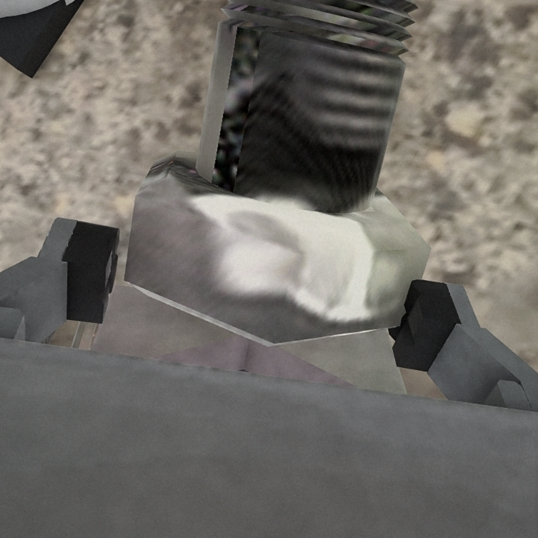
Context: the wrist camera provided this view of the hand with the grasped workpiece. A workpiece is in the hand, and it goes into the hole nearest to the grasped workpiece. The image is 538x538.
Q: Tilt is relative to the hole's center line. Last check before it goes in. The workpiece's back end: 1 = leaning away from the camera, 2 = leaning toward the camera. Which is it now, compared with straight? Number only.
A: 1

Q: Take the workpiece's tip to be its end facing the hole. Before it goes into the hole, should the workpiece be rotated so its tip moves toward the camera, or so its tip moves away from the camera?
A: It should be rotated so its tip moves away from the camera.

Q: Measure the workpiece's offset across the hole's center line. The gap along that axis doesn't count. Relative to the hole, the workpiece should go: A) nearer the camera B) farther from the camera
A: A

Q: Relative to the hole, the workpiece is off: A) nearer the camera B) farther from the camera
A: B

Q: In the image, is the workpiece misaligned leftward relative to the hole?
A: Yes
